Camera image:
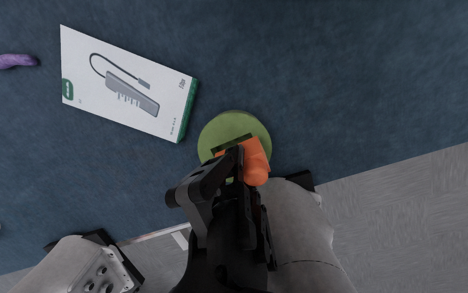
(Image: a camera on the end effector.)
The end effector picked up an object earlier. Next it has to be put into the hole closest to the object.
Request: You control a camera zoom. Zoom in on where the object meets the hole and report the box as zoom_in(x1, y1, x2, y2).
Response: zoom_in(190, 80, 300, 190)
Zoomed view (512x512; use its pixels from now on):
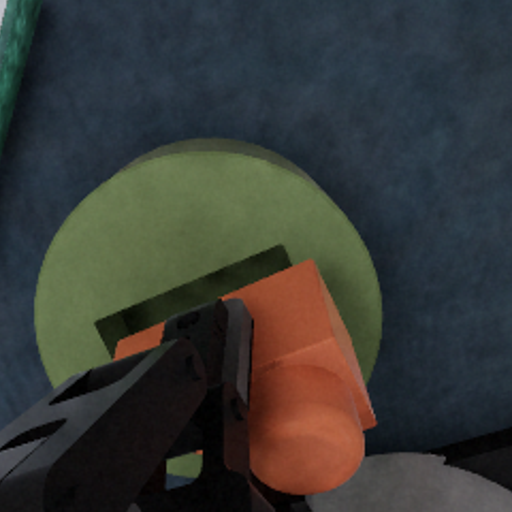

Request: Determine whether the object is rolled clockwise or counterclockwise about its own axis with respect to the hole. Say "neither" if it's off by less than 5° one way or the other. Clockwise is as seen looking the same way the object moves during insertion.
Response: neither

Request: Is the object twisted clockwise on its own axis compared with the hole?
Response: No

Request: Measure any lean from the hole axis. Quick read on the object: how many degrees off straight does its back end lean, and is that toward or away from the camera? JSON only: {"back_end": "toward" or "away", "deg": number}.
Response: {"back_end": "away", "deg": 14}

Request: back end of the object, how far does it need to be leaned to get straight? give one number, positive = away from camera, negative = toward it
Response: -14°

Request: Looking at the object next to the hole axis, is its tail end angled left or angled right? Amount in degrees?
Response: Right, 2°

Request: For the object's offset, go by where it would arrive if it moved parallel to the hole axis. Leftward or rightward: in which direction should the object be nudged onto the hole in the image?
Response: Leftward

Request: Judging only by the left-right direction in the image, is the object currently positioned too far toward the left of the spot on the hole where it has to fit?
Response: No

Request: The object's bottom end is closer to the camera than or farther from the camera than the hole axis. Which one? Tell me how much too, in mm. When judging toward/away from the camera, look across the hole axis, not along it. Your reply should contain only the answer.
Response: Closer, 2.4 mm

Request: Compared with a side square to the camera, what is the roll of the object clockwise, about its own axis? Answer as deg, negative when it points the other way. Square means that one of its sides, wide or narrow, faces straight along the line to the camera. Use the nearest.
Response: -24

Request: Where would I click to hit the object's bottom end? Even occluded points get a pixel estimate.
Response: (233, 339)

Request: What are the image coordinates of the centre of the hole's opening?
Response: (206, 329)

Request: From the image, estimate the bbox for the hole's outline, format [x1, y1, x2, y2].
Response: [92, 242, 321, 408]

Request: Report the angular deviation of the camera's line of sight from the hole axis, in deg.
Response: 21°

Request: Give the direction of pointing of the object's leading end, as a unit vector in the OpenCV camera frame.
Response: [0.01, -0.55, 0.84]

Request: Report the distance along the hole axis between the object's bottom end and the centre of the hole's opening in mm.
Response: 14.2 mm

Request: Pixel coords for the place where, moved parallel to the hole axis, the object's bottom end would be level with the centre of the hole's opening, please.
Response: (232, 323)
